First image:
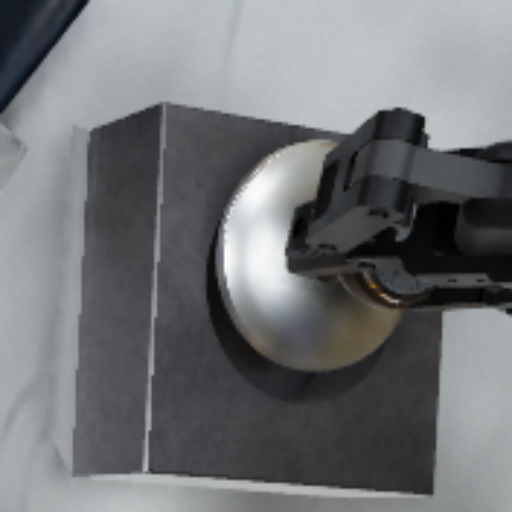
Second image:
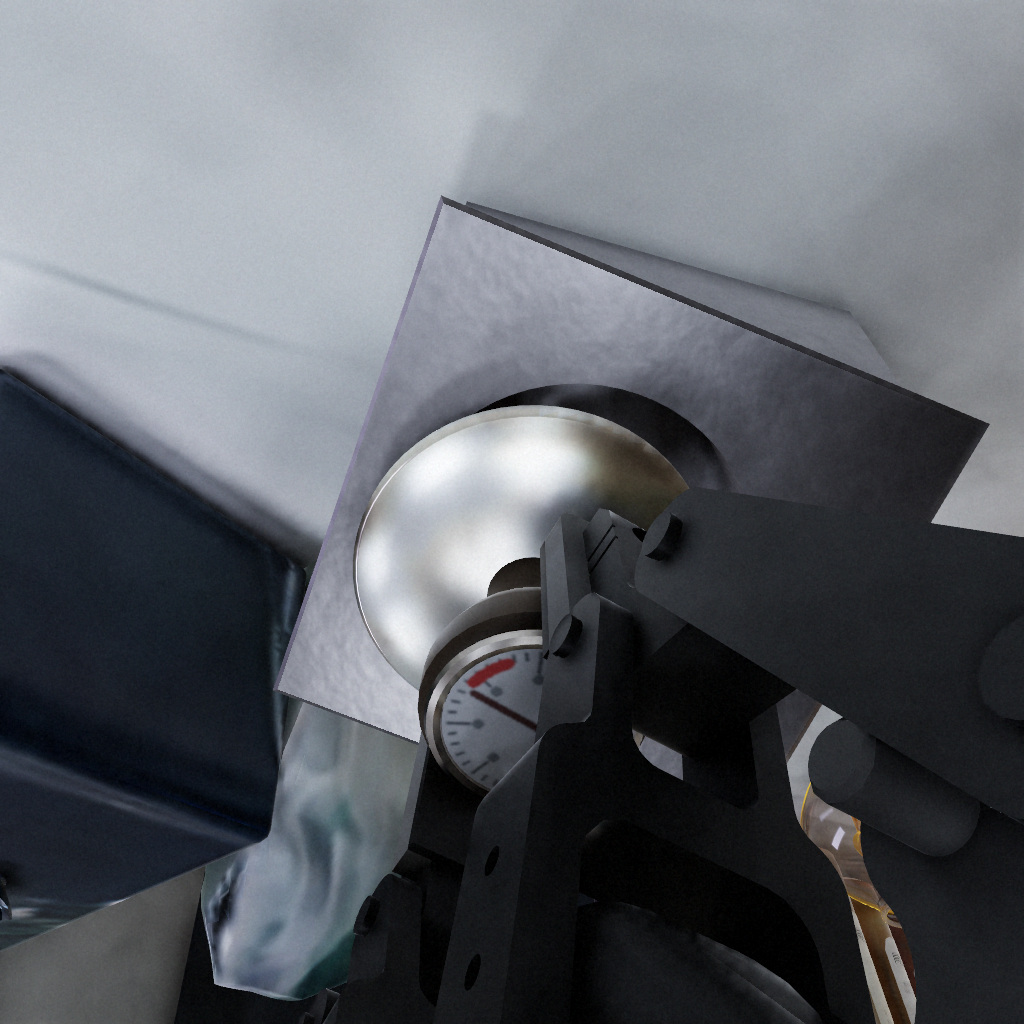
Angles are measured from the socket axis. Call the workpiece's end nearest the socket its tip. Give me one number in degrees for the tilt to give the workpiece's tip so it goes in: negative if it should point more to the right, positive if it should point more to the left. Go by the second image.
-3°

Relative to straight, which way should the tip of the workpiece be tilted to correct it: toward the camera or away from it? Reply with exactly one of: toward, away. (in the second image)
away

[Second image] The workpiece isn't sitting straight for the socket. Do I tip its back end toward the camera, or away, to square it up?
Toward

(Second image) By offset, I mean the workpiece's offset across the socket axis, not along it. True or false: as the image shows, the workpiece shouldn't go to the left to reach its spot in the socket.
True

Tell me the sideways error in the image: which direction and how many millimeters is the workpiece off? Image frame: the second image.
Left, 9 mm
